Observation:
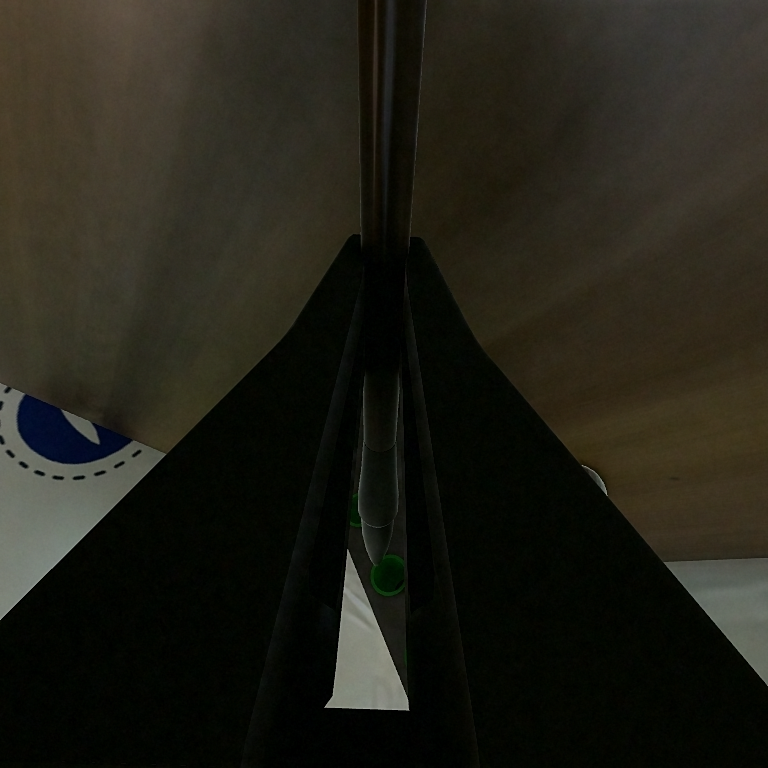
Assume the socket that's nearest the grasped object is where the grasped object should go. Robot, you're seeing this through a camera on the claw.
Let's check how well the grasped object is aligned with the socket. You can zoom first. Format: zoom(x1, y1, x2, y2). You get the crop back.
zoom(320, 520, 420, 620)
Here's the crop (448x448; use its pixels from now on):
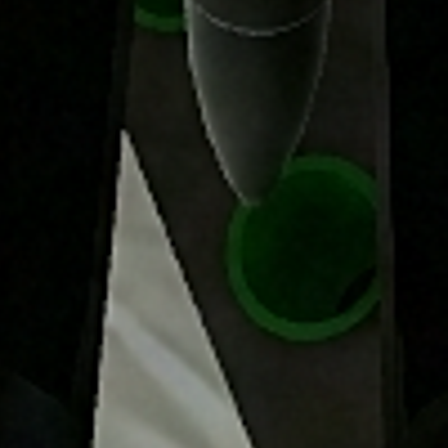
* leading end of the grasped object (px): (252, 198)
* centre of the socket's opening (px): (310, 245)
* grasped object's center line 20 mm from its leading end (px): (255, 83)
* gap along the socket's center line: 16.0 mm
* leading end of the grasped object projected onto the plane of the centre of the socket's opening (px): (305, 250)
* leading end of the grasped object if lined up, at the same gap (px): (257, 192)
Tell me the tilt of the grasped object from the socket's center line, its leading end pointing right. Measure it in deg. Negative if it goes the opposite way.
-17
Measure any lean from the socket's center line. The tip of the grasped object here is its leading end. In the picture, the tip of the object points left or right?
left
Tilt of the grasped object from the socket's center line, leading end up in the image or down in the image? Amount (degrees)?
down, 7°
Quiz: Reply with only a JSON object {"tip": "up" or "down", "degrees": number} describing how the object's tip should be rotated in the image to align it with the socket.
{"tip": "up", "degrees": 7}
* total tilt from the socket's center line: 18°
